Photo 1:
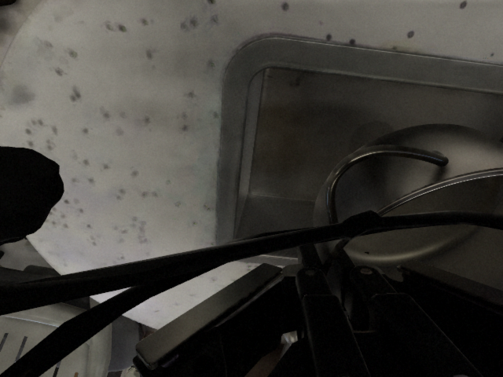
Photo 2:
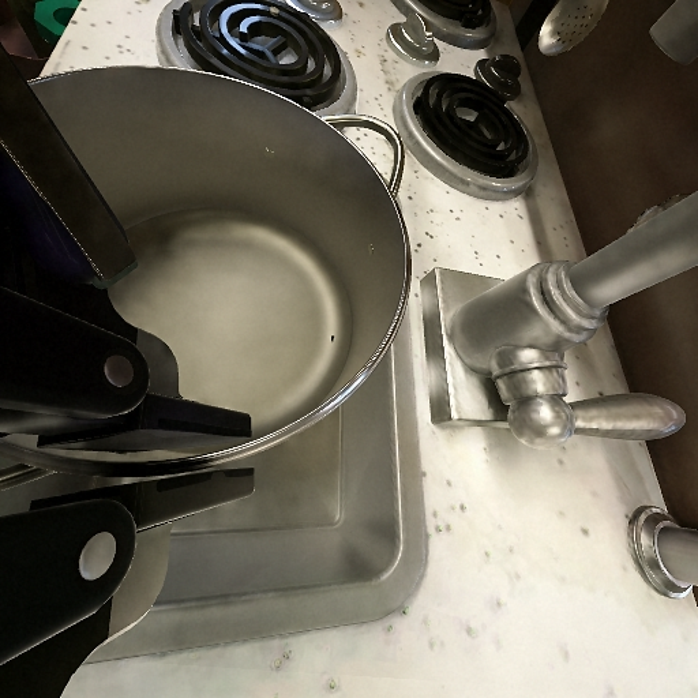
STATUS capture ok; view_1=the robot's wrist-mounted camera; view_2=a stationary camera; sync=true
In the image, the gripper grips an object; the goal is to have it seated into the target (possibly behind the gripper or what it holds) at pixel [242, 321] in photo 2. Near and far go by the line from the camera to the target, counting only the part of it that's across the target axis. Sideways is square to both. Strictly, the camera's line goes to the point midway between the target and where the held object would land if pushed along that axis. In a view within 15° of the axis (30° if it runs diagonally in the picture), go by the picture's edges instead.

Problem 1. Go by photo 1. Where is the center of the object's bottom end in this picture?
(400, 201)
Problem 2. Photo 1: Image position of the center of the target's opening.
(397, 200)
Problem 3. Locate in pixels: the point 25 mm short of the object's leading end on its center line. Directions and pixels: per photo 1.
(417, 227)
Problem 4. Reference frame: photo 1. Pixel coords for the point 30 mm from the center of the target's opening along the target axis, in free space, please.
(413, 232)
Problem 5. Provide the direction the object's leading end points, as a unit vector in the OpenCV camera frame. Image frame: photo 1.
[0.00, -0.59, 0.81]
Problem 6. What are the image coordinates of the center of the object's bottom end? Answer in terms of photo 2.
(223, 319)
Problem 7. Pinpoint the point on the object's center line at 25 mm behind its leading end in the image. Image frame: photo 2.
(213, 289)
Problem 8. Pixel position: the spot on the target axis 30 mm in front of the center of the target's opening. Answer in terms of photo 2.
(240, 291)
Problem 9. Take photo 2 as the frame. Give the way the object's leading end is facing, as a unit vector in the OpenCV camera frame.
[-0.21, 0.37, 0.91]
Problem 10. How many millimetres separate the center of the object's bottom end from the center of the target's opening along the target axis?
10.0 mm
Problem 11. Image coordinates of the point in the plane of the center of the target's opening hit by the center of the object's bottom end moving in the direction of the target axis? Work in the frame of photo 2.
(225, 328)
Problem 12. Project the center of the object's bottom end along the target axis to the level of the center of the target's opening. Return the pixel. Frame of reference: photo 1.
(395, 191)
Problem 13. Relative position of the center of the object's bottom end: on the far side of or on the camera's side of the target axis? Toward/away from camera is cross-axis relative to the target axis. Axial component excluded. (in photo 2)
Camera's side
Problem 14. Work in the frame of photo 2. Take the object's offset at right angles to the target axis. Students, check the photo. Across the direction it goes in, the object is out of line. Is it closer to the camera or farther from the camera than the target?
Closer
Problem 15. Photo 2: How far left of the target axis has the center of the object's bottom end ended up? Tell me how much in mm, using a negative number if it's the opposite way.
8.3
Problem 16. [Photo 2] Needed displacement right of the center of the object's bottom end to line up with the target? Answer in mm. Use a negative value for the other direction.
8.3
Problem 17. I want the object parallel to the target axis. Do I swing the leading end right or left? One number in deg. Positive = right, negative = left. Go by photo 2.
-4
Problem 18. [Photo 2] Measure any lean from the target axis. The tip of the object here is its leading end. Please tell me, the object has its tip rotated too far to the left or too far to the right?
Too far to the right.
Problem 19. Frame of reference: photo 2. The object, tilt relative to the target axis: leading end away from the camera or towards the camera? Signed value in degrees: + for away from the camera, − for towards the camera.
-3
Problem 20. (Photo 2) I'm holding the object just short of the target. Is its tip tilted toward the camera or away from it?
Toward the camera.
